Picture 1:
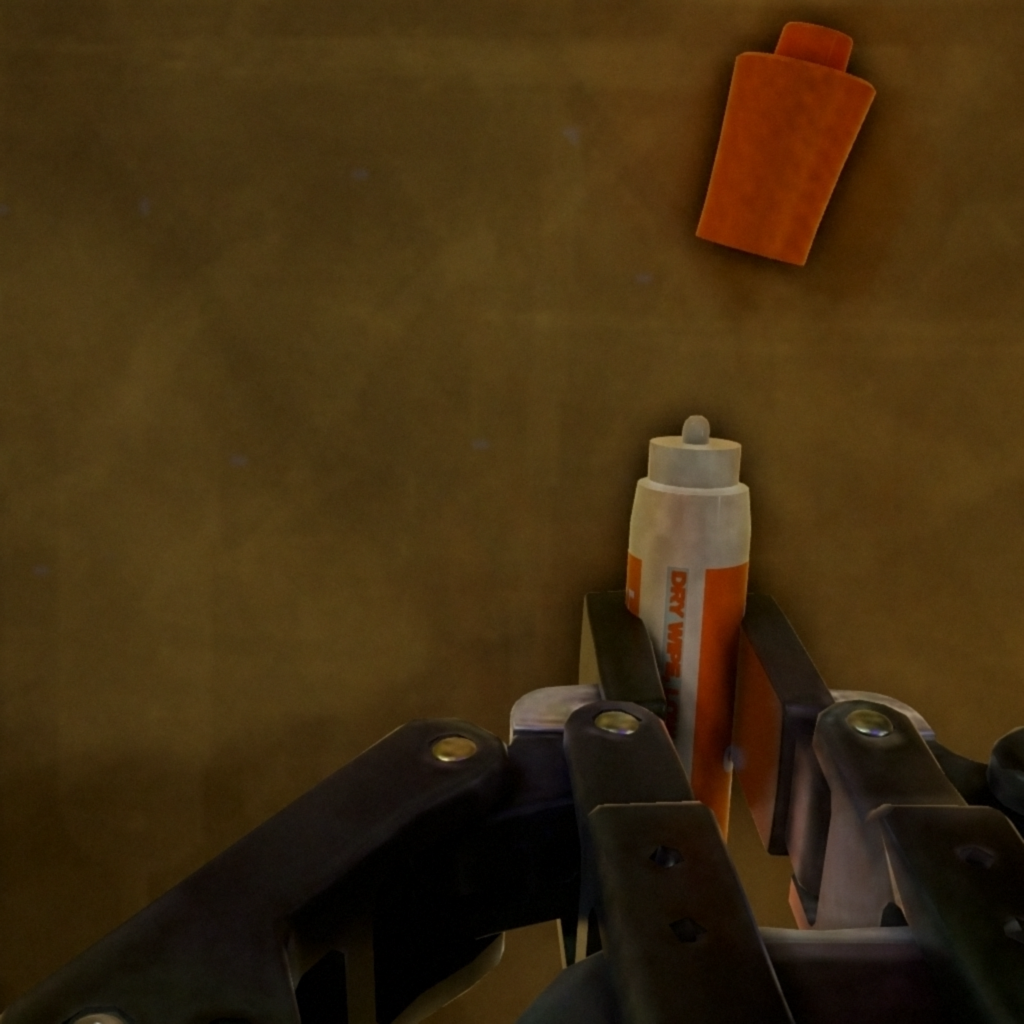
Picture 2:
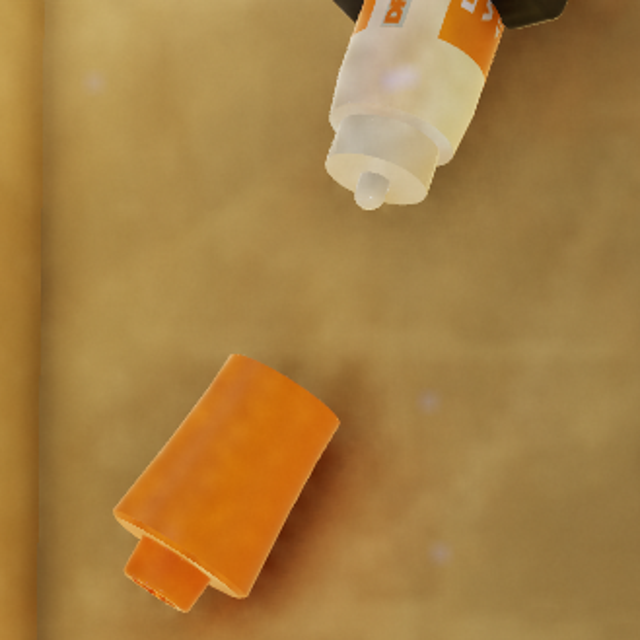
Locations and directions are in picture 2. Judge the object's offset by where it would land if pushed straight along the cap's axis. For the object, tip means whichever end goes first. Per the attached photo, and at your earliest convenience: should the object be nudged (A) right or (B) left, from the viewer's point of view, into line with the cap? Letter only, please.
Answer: A

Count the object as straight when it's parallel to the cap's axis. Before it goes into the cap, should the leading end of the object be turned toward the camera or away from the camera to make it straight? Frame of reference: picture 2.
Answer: away

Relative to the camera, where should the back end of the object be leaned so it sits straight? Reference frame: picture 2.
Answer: Toward the camera

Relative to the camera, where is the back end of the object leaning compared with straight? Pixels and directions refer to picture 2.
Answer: Away from the camera

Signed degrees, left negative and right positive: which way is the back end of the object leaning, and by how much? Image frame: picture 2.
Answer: -12°

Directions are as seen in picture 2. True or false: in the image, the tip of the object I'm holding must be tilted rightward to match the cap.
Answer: False

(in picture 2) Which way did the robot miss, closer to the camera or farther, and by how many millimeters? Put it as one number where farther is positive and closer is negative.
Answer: -4 mm

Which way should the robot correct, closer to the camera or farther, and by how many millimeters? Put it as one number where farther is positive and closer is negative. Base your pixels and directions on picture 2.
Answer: +4 mm
